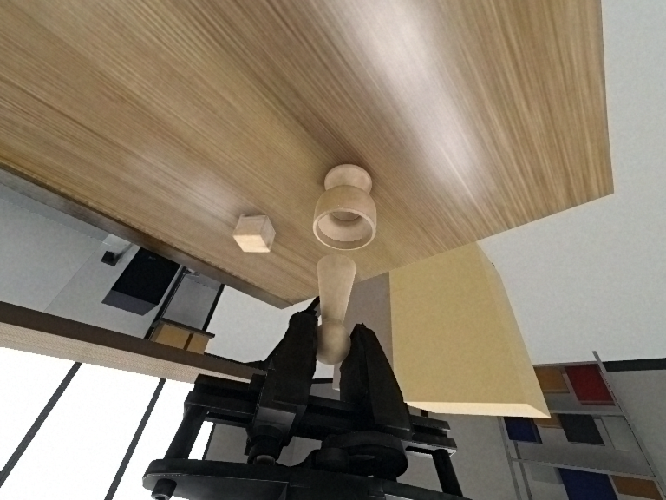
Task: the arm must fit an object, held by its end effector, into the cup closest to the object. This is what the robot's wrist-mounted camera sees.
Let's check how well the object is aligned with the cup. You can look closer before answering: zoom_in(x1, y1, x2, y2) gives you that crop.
zoom_in(170, 140, 460, 430)
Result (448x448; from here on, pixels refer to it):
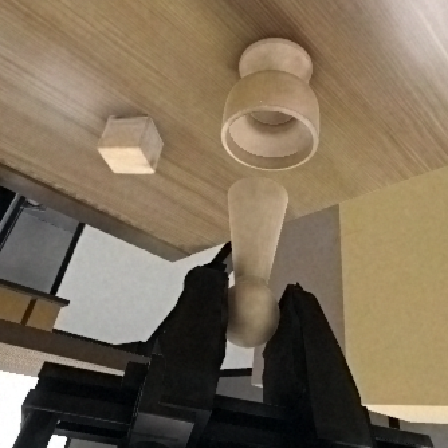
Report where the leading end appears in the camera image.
(257, 196)
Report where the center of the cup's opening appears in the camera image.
(269, 142)
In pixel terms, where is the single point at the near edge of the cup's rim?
(272, 110)
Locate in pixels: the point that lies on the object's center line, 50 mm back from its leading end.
(248, 315)
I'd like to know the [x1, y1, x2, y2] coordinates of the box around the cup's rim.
[225, 110, 312, 168]
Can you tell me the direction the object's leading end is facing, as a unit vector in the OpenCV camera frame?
[0.07, -0.71, 0.70]
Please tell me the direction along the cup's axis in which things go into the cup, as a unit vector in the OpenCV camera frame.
[0.10, -0.80, 0.59]
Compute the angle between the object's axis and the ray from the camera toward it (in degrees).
49.4°
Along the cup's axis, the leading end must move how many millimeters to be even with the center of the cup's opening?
37 mm
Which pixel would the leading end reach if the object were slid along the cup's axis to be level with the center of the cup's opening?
(264, 131)
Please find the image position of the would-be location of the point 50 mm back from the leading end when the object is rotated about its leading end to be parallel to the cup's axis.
(244, 322)
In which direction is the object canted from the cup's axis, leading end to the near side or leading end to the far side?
far side
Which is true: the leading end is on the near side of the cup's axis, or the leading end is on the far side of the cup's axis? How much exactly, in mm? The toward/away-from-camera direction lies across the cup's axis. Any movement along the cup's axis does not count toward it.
near side, 7 mm
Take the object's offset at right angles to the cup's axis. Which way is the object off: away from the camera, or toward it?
toward
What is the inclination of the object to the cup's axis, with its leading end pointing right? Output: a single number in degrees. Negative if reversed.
-1.2
